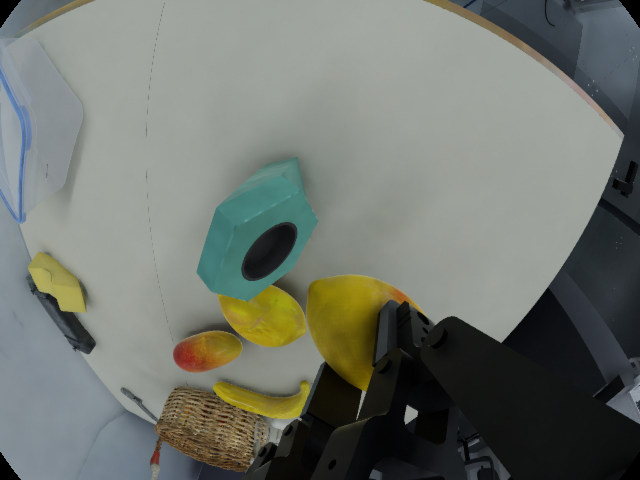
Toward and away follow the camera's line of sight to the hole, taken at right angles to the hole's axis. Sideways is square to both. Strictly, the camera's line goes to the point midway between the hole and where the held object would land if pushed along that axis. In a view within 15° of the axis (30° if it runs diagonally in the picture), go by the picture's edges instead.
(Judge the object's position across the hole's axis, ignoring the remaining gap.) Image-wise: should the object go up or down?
Down

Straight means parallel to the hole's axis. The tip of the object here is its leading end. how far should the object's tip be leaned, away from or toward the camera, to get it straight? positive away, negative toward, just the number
+8°

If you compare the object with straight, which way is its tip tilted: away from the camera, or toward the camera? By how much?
Toward the camera, 8 degrees
